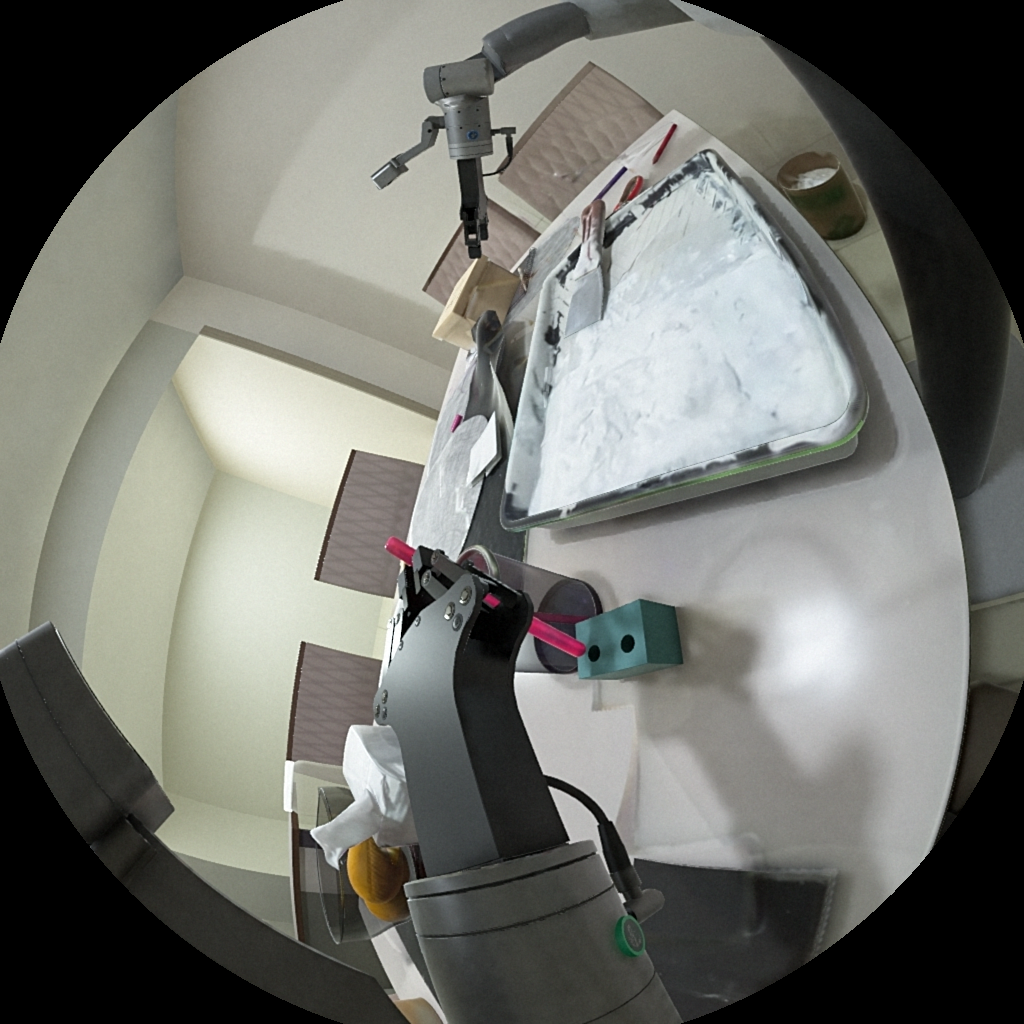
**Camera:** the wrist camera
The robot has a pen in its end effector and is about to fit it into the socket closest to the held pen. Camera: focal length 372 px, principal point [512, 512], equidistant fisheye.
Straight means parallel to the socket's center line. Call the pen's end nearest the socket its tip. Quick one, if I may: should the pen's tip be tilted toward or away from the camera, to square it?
Away
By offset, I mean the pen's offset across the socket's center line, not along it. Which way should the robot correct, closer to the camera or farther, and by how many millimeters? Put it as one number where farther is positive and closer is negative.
-3.0 mm
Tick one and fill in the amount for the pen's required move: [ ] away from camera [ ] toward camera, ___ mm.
Toward camera, 3.0 mm
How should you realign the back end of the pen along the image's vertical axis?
Tilt it down
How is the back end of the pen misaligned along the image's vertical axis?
Tilted up
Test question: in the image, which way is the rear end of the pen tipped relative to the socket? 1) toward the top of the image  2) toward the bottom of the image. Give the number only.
1
